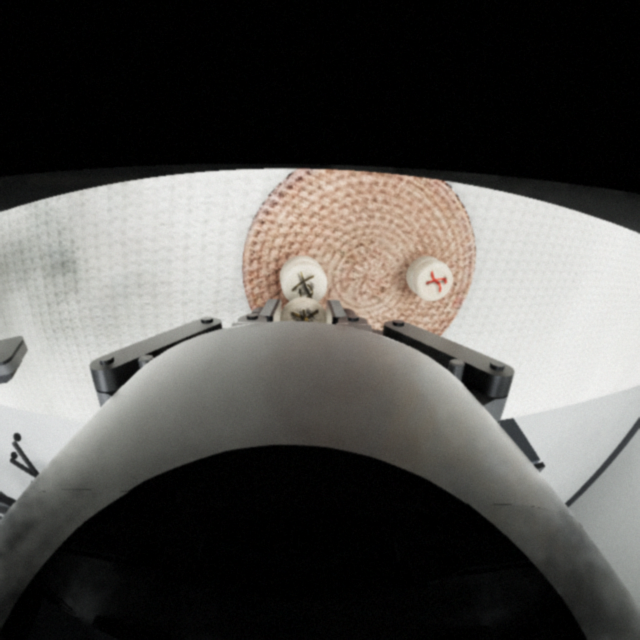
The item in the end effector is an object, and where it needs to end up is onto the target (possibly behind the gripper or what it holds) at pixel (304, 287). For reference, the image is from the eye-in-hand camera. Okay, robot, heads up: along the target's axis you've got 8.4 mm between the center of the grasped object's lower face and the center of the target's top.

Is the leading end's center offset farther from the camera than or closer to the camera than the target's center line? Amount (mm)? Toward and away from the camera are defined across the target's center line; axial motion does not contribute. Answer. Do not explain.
farther, 16 mm
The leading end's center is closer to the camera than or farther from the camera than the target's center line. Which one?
farther
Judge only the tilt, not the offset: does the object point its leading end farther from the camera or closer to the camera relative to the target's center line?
farther
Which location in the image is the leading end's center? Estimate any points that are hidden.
(303, 319)
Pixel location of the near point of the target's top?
(302, 265)
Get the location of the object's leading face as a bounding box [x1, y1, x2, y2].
[280, 296, 326, 340]
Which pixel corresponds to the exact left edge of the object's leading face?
(280, 321)
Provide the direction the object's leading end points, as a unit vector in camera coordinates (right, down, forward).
[-0.04, -0.29, 0.96]
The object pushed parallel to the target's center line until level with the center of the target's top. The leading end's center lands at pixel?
(302, 311)
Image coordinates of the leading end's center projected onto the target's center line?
(305, 293)
